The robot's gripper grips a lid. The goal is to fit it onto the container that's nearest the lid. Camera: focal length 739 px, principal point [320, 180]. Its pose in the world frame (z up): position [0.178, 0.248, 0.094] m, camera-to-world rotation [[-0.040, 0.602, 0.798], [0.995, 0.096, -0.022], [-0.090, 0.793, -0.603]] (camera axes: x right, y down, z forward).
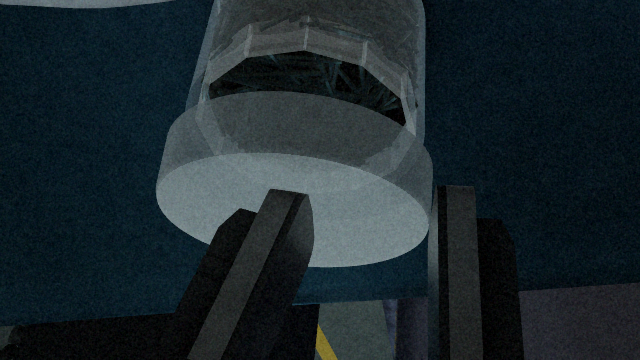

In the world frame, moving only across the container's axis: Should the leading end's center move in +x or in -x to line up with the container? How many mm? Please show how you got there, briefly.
Move right ≈ 0.1 mm, along [0.07, 1.00, 0.00]
Move away from the camera ≈ 1.9 mm, along [1.00, -0.07, 0.00]
x: 0.1 × 0.07 + 1.9 × 1.0 = 1.9 mm
Final answer: +x, 1.9 mm

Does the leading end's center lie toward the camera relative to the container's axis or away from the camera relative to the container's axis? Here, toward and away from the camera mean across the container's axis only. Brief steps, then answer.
Leading end at [299, 165], container at [304, 128]
Gap along the axis ≈ 11.8 mm
Pushed straight on, it lands at [305, 122]
Its miss has a component of 5.7 px toward the camera
Scale that way ≈ 3.07 px/mm
Offset = 5.7 / 3.07 = 1.9 mm
Final answer: toward

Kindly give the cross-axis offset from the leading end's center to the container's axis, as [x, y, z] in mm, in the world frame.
[1.9, 0.0, 0.0]

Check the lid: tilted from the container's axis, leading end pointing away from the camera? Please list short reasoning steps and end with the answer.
If it were straight, the lid would be seen about 52° from end-on
It's seen about 63° from end-on
Its back end leans 63 - 52 = 11° away from the camera, so its leading end points toward the camera
Final answer: no

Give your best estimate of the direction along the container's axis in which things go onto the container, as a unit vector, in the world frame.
[0.00, 0.00, -1.00]

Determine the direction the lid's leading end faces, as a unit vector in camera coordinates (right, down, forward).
[0.10, -0.89, 0.45]

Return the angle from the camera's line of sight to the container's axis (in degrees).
49°

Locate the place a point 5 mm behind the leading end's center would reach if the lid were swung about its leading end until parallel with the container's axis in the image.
[296, 185]
